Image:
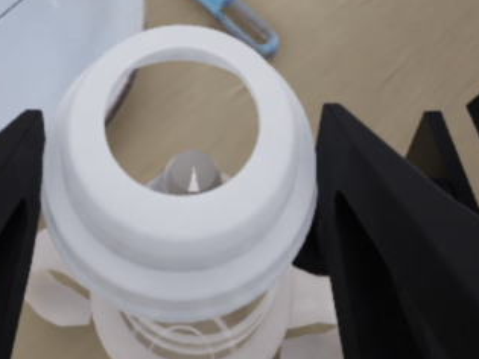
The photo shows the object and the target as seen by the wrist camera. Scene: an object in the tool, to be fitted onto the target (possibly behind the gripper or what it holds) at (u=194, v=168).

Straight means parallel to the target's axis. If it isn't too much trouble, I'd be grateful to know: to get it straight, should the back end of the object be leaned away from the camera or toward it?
Away
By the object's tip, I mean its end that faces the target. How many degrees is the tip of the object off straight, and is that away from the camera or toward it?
9°, away from the camera
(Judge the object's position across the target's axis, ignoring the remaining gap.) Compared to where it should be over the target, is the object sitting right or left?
left
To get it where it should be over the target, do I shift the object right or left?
right
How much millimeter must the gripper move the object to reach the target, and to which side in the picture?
2.8 mm to the right
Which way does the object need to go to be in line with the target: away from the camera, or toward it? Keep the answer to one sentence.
It needs to go away from the camera.
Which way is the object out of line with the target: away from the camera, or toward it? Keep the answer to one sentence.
It is out of line toward the camera.
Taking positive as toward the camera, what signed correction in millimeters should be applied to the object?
-5.9 mm
